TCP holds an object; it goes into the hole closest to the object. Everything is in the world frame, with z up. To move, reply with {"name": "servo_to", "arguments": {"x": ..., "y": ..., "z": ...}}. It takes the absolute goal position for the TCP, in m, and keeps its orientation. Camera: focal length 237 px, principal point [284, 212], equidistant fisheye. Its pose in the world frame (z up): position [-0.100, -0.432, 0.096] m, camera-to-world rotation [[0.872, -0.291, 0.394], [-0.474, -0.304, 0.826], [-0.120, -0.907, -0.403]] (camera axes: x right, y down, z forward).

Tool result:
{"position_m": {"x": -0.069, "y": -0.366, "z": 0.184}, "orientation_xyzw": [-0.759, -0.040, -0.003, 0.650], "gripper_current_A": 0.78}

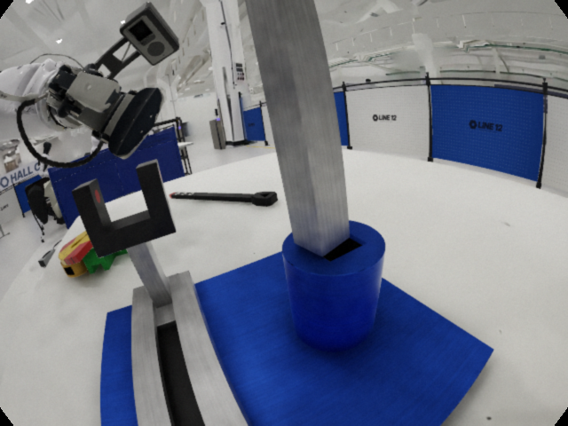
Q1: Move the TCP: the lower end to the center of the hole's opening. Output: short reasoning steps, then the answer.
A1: Now at {"x": -0.069, "y": -0.366, "z": 0.184}
Move by {"x": 0.004, "y": -0.002, "z": -0.001}
x: -0.069 + 0.004 = -0.065
y: -0.366 - 0.002 = -0.368
z: 0.184 - 0.001 = 0.183
=> {"name": "servo_to", "arguments": {"x": -0.065, "y": -0.368, "z": 0.183}}
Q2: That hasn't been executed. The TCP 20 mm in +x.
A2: {"name": "servo_to", "arguments": {"x": -0.049, "y": -0.366, "z": 0.184}}
